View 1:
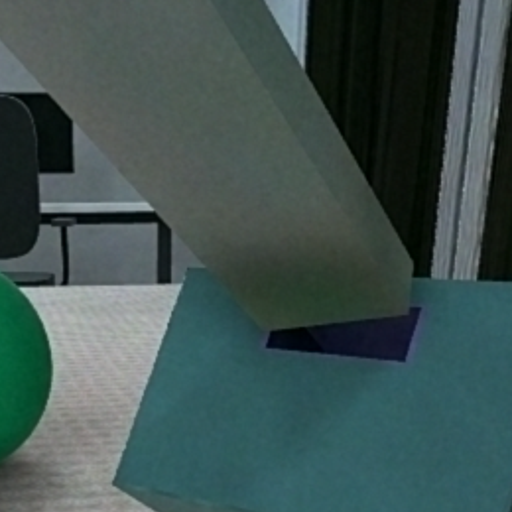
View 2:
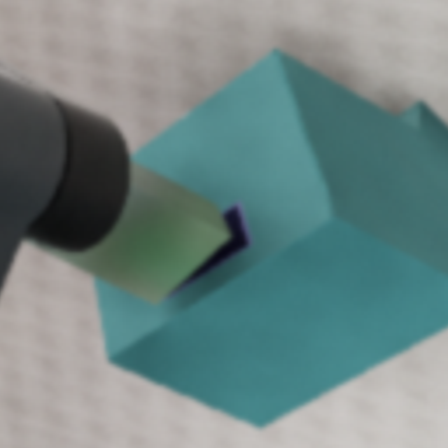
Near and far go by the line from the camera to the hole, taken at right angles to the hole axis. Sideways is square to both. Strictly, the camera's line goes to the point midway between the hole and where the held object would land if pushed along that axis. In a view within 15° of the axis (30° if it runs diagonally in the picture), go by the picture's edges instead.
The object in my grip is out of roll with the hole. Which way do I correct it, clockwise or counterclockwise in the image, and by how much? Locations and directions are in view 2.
Clockwise, by 11.0°.
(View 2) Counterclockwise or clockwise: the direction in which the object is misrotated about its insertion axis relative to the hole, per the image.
counterclockwise
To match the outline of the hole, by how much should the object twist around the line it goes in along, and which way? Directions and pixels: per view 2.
Clockwise, 11.0°.
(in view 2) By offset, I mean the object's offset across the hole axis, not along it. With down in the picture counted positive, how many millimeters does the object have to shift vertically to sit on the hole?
-2 mm
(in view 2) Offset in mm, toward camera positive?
2 mm
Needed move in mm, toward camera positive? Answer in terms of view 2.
-2 mm
